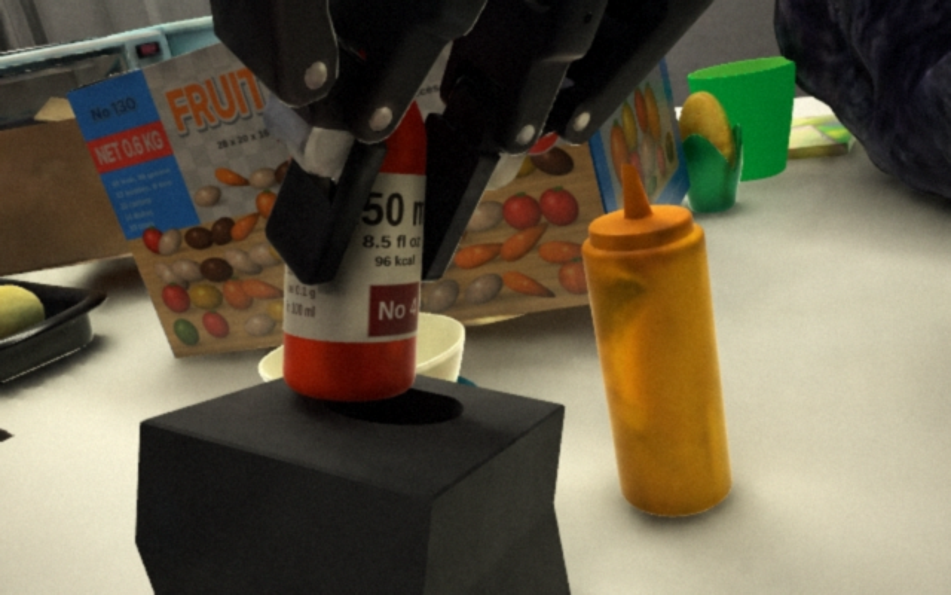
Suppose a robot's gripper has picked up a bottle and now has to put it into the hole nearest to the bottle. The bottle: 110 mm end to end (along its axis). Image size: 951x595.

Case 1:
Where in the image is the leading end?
[349, 388]

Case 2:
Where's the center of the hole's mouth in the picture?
[393, 402]

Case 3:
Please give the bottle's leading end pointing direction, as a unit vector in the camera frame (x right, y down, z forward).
[-0.05, 0.99, 0.13]

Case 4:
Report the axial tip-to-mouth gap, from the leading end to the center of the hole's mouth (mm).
3.1

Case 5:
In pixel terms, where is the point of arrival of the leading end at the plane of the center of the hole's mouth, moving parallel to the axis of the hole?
[348, 400]

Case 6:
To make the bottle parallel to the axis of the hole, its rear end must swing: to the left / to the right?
right

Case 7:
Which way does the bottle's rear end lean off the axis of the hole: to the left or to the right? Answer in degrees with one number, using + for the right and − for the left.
-3

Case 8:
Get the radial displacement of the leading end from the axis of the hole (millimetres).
11.3
